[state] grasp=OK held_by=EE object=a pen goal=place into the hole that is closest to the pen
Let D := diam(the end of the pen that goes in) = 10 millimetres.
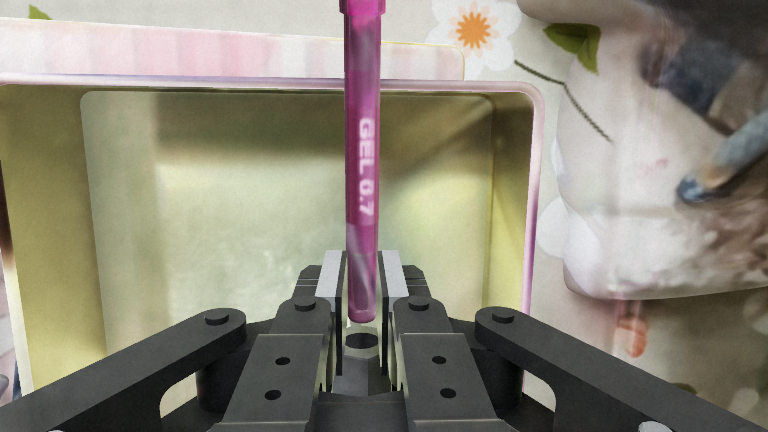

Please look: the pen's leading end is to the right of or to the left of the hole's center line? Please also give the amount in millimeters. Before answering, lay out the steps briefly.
Leading end at [361, 318], hole at [361, 340]
Gap along the axis ≈ 6.9 mm
Pushed straight in, it lands at [361, 337]
Its miss has a component of 0.6 px to the right
Scale that way ≈ 3.06 px/mm
Offset = 0.6 / 3.06 = 0.2 mm
Answer: 0.2 mm right

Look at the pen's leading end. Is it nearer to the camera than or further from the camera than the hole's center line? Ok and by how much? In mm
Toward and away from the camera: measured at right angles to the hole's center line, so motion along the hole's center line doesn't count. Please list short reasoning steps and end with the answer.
Leading end at [361, 318], hole at [361, 340]
Gap along the axis ≈ 6.9 mm
Pushed straight in, it lands at [361, 337]
Its miss has a component of 2.5 px further from the camera
Scale that way ≈ 1.37 px/mm
Offset = 2.5 / 1.37 = 1.8 mm
Answer: 1.8 mm further

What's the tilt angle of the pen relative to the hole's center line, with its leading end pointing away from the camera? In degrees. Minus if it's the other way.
7

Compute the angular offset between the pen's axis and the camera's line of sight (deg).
60
